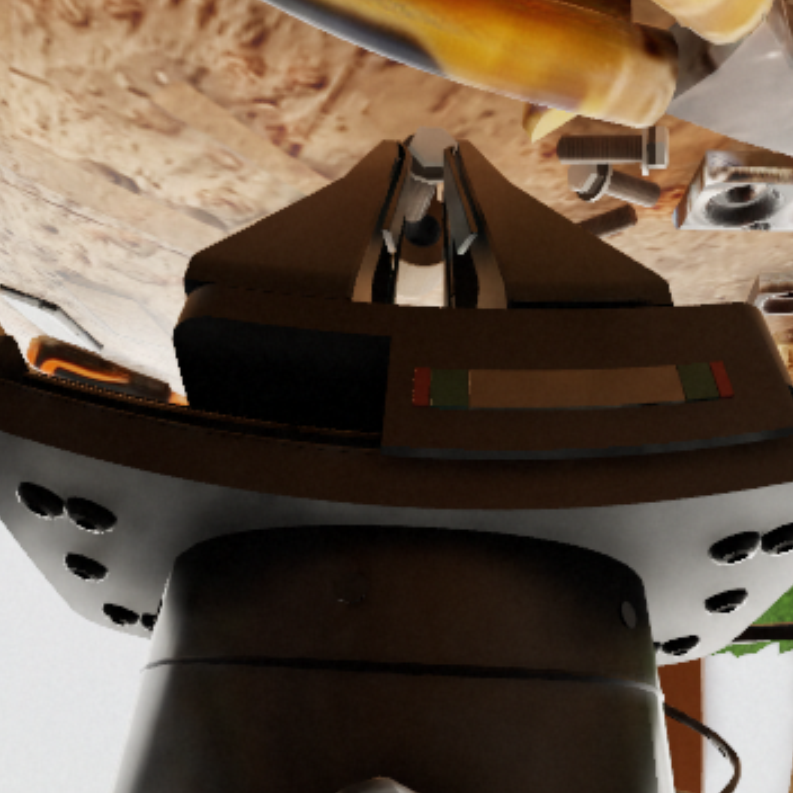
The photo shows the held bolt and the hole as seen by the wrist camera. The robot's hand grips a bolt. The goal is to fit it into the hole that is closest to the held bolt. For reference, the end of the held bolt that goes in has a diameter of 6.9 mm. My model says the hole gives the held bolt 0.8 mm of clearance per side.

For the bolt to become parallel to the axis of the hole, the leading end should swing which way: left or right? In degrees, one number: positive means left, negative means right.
-0.4

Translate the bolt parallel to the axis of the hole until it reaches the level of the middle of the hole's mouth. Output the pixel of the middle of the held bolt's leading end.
x=408, y=216

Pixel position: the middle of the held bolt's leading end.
x=410, y=211

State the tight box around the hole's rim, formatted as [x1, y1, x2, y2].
[404, 214, 439, 245]

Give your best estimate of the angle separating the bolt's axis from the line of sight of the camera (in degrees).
35.5

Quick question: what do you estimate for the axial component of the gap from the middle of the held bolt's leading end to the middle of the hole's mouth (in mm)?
3

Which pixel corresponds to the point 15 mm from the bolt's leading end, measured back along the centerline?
x=424, y=174

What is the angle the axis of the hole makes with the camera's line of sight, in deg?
26.4

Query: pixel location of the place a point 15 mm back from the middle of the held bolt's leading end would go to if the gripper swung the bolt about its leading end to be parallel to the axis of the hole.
x=420, y=181

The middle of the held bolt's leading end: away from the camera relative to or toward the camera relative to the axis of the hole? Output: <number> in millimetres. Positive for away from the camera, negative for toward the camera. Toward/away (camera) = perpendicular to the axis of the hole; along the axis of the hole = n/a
2

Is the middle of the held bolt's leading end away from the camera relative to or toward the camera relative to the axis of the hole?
away

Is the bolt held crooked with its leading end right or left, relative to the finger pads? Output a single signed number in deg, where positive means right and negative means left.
-9.3

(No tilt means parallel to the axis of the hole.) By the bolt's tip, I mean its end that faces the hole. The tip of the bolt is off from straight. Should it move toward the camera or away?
away

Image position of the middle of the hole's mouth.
x=422, y=229
